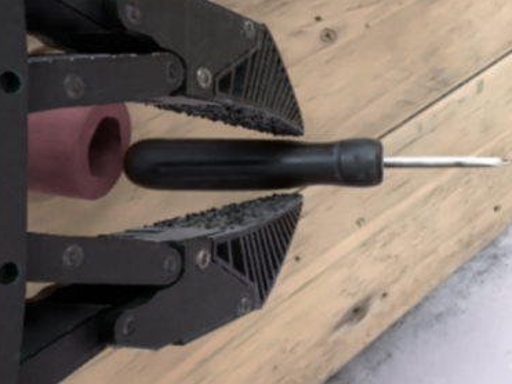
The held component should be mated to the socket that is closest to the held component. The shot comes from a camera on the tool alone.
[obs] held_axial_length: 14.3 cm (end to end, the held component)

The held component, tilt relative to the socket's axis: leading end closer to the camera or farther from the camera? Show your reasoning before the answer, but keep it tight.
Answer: If it were straight, the held component would be seen about 68° from end-on
It's seen about 66° from end-on
Its tail end leans 68 - 66 = 2° closer to the camera, so its leading end points farther from the camera
Answer: farther

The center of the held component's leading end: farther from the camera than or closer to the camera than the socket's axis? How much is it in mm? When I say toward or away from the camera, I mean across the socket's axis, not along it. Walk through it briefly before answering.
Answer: Leading end at (125,163), socket at (105,147)
Gap along the axis ≈ 2.8 mm
Pushed straight in, it lands at (116,162)
Its miss has a component of 14.0 px farther from the camera
Scale that way ≈ 1.39 px/mm
Offset = 14.0 / 1.39 = 10.1 mm
Answer: farther, 10.1 mm

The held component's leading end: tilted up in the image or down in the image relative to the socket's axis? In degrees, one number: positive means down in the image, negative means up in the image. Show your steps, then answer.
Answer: Leading end at (125,163)
50 mm back along its center line: (273,163)
If it were straight, that would be at (272,186)
The difference has a component of 22.4 px up in the image
At about 2.68 px/mm, that's 22.4 / 2.68 = 8.4 mm
Its tail end leans asin(8.4 / 50) = 10° that way, so its leading end points down in the image
Answer: +10

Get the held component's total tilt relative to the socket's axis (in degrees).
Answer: 10°
